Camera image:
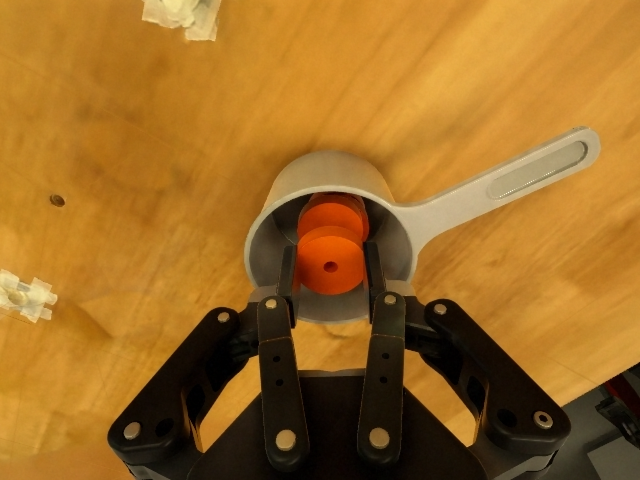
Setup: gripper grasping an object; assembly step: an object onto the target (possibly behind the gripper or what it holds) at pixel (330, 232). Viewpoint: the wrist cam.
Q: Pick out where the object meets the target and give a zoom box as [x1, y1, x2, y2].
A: [260, 170, 390, 300]
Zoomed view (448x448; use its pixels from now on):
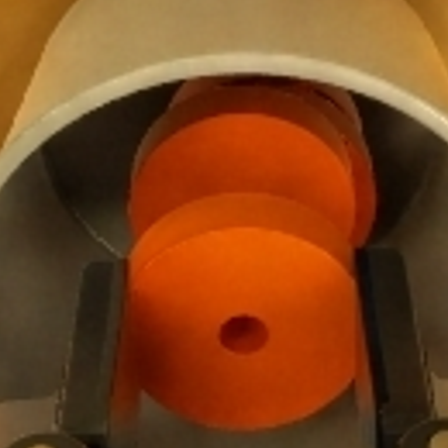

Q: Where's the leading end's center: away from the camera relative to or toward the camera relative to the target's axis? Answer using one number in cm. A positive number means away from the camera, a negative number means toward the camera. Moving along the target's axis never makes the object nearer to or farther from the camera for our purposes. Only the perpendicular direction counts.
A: +0.2

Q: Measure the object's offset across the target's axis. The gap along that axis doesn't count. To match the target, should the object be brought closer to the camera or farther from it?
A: Closer

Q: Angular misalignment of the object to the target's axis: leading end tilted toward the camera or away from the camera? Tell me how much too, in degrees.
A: 0°

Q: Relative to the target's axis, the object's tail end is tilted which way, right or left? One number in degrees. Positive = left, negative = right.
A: 0
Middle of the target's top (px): (242, 214)
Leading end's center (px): (242, 294)
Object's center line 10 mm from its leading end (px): (243, 335)
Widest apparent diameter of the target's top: 228 px
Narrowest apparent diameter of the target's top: 188 px
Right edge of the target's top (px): (357, 211)
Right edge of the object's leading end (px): (364, 291)
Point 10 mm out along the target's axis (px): (243, 249)
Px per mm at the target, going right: 6.2
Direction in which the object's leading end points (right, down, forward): [0.01, -0.56, 0.83]
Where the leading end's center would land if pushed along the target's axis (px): (241, 223)
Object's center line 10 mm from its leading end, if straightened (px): (243, 335)
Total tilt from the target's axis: 0°
